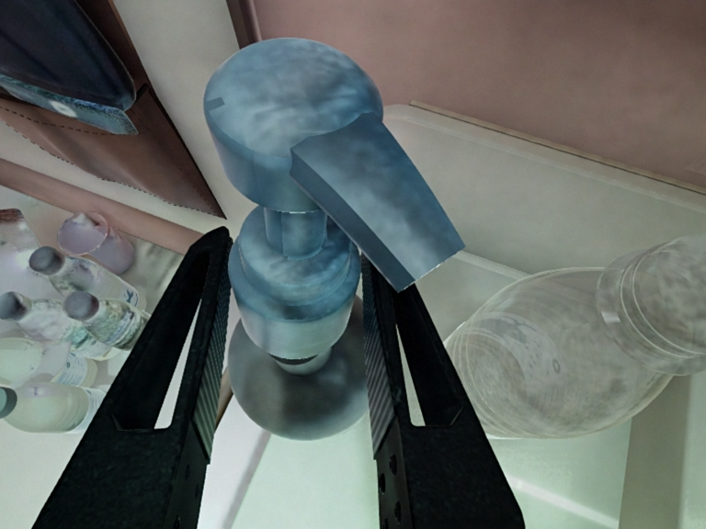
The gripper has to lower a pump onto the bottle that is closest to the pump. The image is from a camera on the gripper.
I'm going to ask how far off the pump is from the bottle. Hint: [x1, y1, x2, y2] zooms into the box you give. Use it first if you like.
[40, 89, 480, 529]
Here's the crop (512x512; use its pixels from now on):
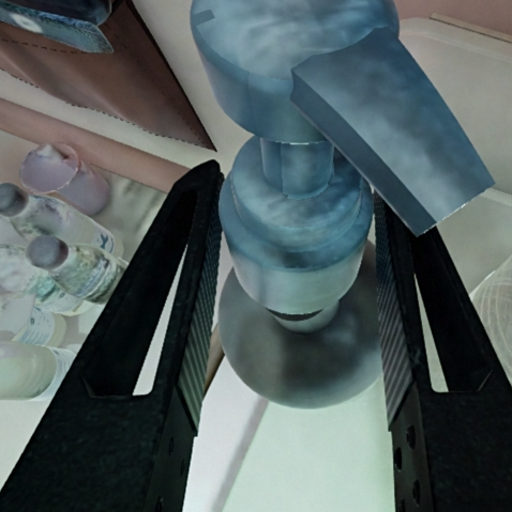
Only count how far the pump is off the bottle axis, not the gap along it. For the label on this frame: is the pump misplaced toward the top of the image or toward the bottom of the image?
Bottom
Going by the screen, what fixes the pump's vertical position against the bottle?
Bring it higher
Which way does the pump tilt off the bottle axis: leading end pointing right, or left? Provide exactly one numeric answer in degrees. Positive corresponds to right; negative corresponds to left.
-6
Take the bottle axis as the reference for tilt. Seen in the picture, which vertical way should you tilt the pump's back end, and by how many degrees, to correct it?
Down, 8°
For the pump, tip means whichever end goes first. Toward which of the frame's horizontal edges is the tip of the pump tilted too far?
Toward the bottom edge
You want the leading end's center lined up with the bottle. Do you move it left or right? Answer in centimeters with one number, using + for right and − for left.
-0.5
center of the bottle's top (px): x=297, y=282
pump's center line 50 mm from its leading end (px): x=297, y=116
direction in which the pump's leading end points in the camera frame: [-0.12, 0.50, 0.86]
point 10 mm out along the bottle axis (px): x=292, y=274
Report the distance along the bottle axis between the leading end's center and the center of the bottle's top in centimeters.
Can't tell exactly when looking along the axis: probably 2.5 to 4.1 cm. A side view would settle it.
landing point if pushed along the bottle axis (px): x=311, y=286
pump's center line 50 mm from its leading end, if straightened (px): x=255, y=155
